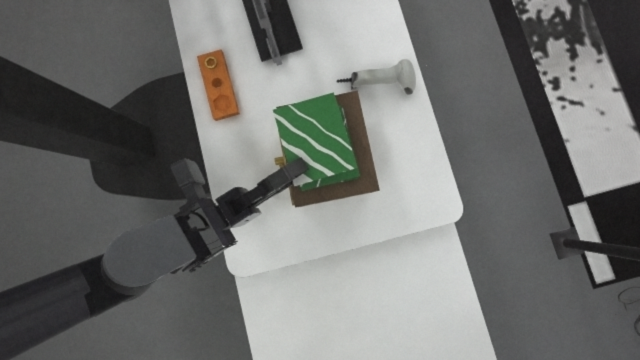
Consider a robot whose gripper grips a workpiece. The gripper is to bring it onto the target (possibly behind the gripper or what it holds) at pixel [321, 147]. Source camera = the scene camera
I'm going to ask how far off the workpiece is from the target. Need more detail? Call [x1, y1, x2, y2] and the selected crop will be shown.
[250, 70, 420, 240]
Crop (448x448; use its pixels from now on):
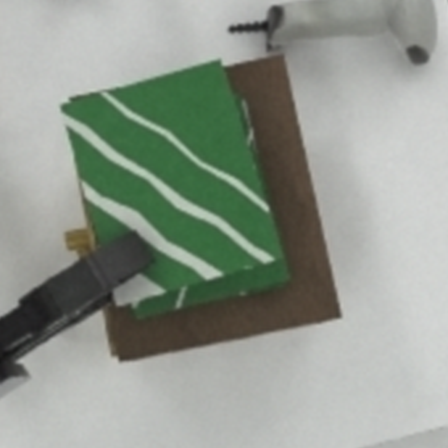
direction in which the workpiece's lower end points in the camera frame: [0.01, 0.12, 0.99]
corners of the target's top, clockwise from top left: [89, 130], [240, 92], [290, 279], [135, 319]
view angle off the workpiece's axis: 15.9 deg
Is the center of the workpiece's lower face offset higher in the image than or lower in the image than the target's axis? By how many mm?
higher, 7.5 mm
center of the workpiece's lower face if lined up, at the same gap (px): [188, 192]
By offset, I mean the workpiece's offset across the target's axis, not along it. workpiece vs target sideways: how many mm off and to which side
12.9 mm, left
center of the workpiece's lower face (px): [169, 182]
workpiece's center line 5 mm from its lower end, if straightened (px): [169, 180]
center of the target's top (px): [188, 204]
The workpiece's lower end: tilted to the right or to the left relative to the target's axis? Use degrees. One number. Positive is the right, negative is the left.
-0.6
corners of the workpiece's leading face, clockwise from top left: [60, 108], [220, 62], [282, 258], [117, 306]
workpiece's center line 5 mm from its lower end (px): [169, 180]
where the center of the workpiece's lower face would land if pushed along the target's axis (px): [171, 194]
